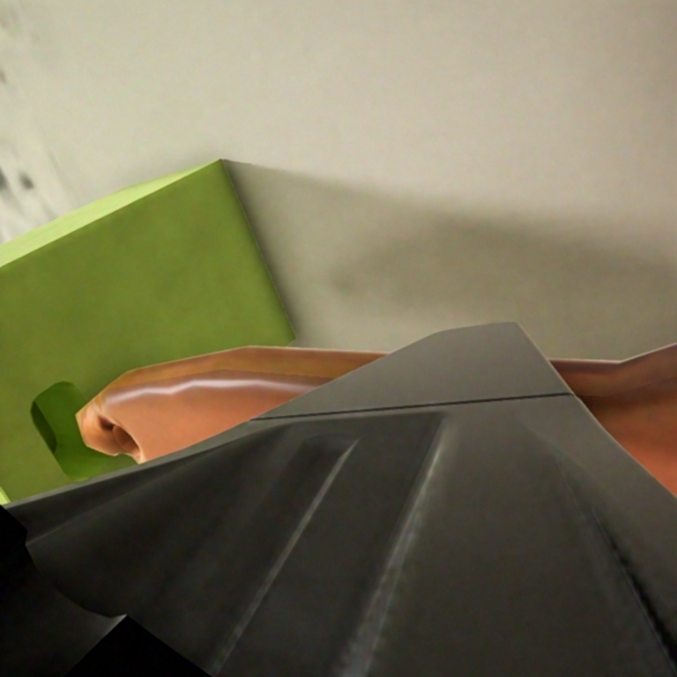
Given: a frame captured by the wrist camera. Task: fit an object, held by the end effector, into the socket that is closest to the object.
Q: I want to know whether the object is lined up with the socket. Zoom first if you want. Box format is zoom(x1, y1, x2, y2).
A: zoom(0, 260, 350, 610)
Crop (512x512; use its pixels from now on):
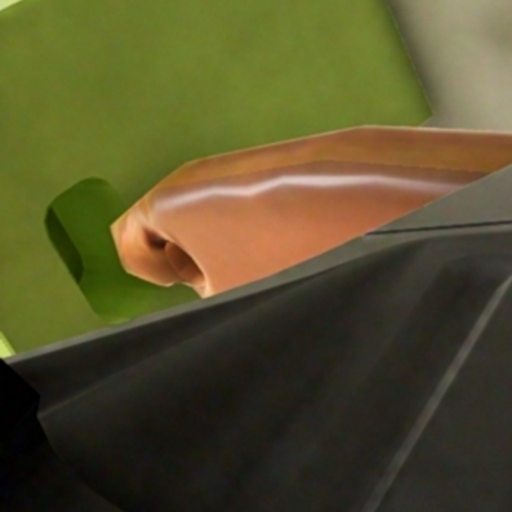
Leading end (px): (125, 229)
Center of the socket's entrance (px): (105, 251)
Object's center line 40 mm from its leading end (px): (309, 243)
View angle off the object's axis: 32°
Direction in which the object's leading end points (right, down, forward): [-0.79, 0.03, 0.61]
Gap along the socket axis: 9.0 mm
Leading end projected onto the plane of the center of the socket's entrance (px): (93, 227)
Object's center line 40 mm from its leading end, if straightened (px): (306, 242)
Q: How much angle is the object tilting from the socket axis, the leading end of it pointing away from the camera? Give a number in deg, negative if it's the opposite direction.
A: -1
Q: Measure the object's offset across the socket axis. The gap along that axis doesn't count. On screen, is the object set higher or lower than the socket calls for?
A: higher
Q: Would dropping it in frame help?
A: Yes
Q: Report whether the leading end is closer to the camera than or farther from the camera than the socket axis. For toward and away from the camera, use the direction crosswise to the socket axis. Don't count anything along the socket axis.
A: Closer
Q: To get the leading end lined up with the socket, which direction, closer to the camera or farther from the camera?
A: Farther
